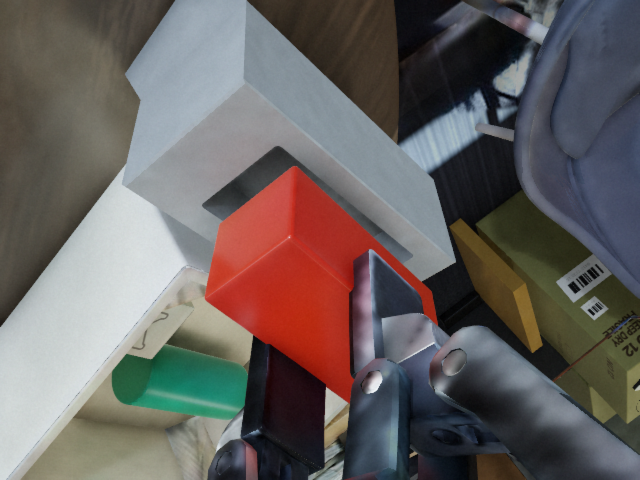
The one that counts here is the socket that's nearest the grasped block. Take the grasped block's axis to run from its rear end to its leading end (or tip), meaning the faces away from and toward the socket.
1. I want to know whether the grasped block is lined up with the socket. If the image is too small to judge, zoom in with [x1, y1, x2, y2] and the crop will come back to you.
[120, 60, 510, 450]
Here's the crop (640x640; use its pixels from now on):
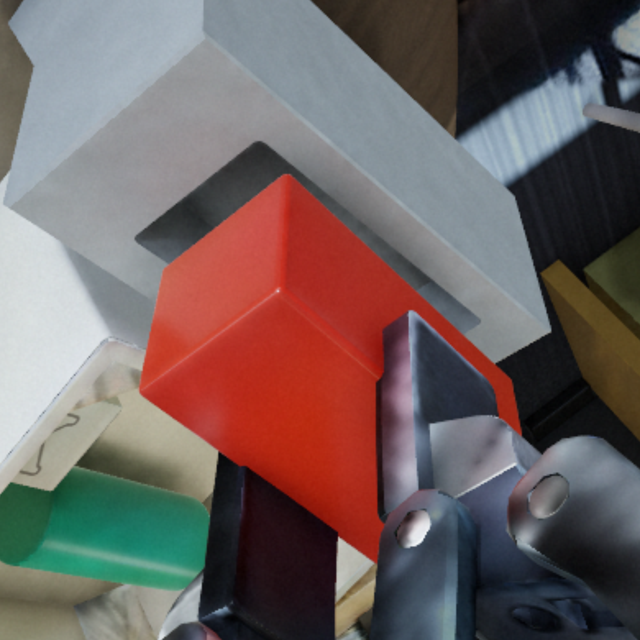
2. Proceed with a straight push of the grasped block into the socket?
Not yet. Tilt the grasped block's rear end 3° right and 8° farther from the camera, pivoting on its leading end. Shift the grasped block 4.2 mm left. Then slide it straight in.
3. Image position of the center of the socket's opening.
(317, 282)
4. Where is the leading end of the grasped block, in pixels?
(344, 325)
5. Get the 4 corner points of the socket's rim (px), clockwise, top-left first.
(130, 238), (259, 138), (484, 322), (361, 394)
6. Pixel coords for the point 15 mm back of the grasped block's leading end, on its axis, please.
(346, 385)
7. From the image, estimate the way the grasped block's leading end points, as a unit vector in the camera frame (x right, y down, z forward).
[-0.01, -0.62, 0.78]
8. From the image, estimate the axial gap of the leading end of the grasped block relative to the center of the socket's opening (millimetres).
11.4
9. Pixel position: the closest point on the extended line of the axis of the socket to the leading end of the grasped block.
(320, 329)
